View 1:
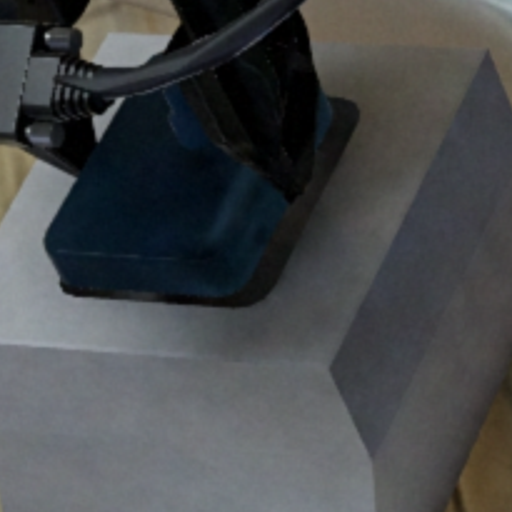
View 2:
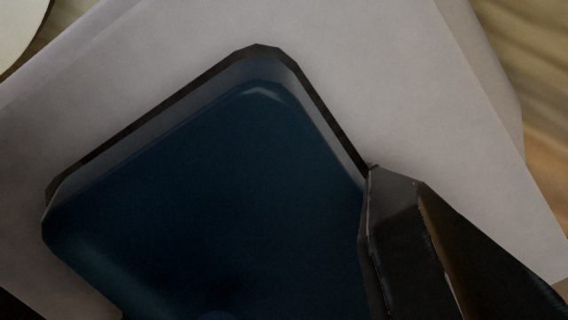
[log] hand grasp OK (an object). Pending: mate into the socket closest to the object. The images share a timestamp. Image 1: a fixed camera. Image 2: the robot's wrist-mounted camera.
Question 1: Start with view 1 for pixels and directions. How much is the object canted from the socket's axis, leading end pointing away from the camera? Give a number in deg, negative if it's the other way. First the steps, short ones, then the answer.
Leading end at (201, 188)
20 mm back along its center line: (166, 121)
If it were straight, that would be at (168, 120)
The difference has a component of 0.0 px away from the camera
At about 3.02 px/mm, that's 0.0 / 3.02 = 0.0 mm
Its back end leans asin(0.0 / 20) = 0° that way
=> 0
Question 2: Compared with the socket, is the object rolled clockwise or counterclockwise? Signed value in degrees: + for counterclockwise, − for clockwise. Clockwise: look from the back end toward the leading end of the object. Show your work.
Across its leading end, its midline runs from (108, 182) to (295, 193)
Matched to the socket, that would run from (108, 183) to (296, 192)
So it's rolled about 1° clockwise
=> -1
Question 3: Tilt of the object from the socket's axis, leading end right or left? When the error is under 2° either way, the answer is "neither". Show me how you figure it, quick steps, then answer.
Leading end at (201, 188)
20 mm back along its center line: (166, 121)
If it were straight, that would be at (168, 120)
The difference has a component of 2.5 px left
At about 4.83 px/mm, that's 2.5 / 4.83 = 0.5 mm
Its back end leans asin(0.5 / 20) = 1° that way, so its leading end points right
=> neither
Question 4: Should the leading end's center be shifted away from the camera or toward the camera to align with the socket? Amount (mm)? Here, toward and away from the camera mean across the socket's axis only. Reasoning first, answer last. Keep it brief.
View 1: leading end at (201, 188), socket at (214, 190)
View 2: leading end at (258, 241), socket at (259, 241)
Let g be the gap along the axis, d the offset away from view 1's camera, and s the offset to the right in view 1
s ≈ -2.3 mm
In view 1 it looks 1.6 mm out along the axis: 0.77 g + 0.64 d = 1.6
In view 2 it looks -0.1 mm across the axis (right is positive): 0.97 d - 0.23 s = -0.1
Solving: g = 2.6 mm, d = -0.6 mm
=> 0.6 mm away
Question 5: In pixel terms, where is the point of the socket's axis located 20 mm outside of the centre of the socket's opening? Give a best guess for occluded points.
(182, 122)
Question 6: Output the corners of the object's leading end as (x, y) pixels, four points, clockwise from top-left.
(163, 83), (348, 91), (240, 300), (51, 287)
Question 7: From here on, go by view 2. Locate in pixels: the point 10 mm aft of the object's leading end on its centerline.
(259, 279)
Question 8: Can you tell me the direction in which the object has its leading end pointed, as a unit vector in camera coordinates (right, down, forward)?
[-0.05, -0.51, 0.86]
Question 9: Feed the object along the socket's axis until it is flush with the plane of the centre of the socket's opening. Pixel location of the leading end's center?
(258, 231)
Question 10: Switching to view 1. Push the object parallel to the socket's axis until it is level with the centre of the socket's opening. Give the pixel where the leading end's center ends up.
(205, 196)
